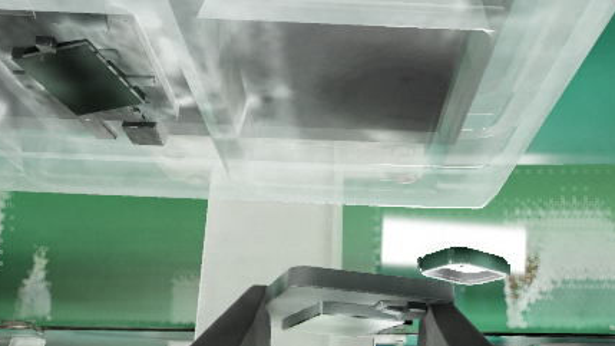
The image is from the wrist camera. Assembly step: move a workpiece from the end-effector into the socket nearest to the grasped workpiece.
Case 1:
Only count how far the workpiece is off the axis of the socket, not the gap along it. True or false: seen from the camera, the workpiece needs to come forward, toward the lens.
True

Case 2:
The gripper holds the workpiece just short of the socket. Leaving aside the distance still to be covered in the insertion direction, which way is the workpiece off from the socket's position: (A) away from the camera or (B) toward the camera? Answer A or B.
A
